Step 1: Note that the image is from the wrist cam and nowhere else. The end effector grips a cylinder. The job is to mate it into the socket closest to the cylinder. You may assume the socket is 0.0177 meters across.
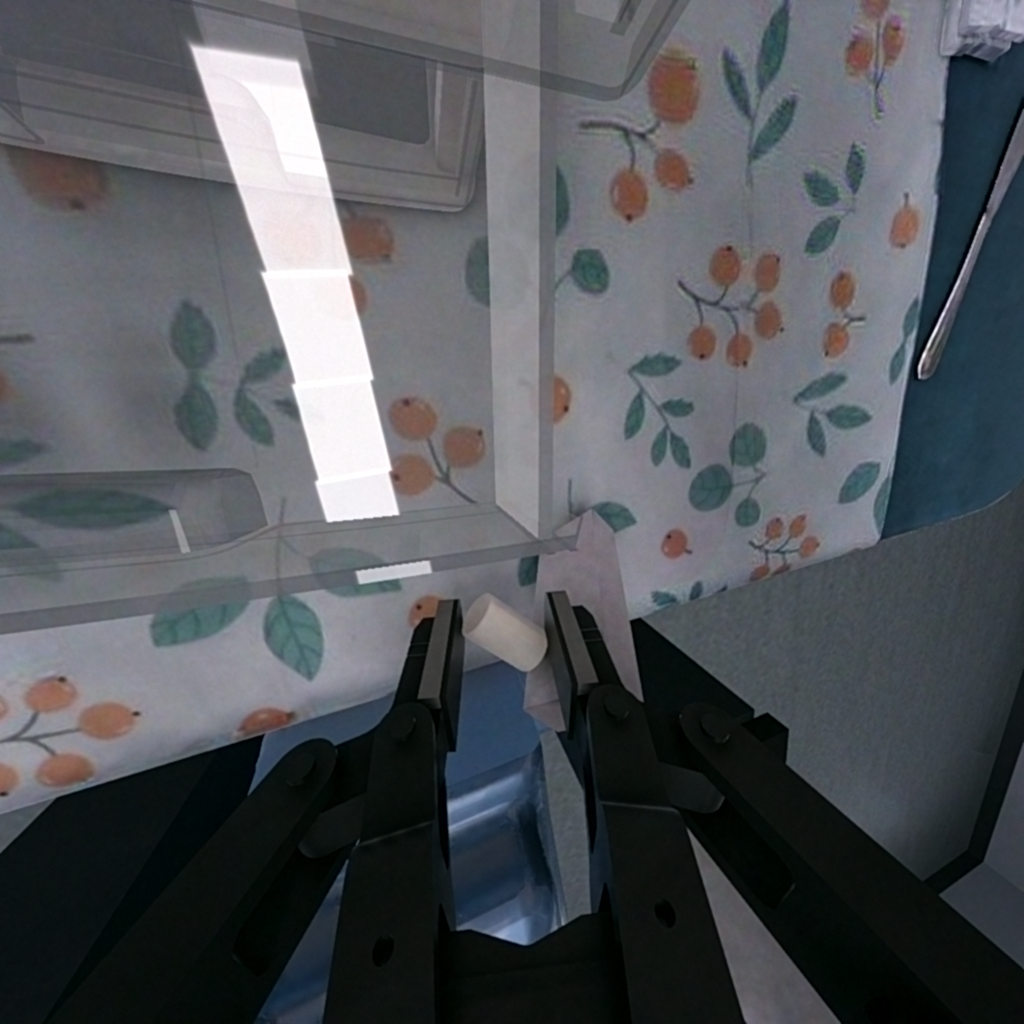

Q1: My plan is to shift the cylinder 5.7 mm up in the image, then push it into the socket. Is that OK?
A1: No. Tilt the cylinder's tail end 3° up in the image and 3° toward the camera, pivoting on its leading end. Then make that move, and push it straight in.
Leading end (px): (533, 649)
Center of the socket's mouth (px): (557, 648)
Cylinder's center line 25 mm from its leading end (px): (480, 616)
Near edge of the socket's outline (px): (571, 658)
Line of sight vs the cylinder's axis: 56°
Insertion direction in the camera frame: [0.69, 0.64, 0.34]
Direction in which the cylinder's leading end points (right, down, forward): [0.75, 0.59, 0.30]
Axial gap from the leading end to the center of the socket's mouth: 9.5 mm
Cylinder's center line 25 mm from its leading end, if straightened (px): (484, 613)
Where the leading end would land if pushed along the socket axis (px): (549, 662)
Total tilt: 5°
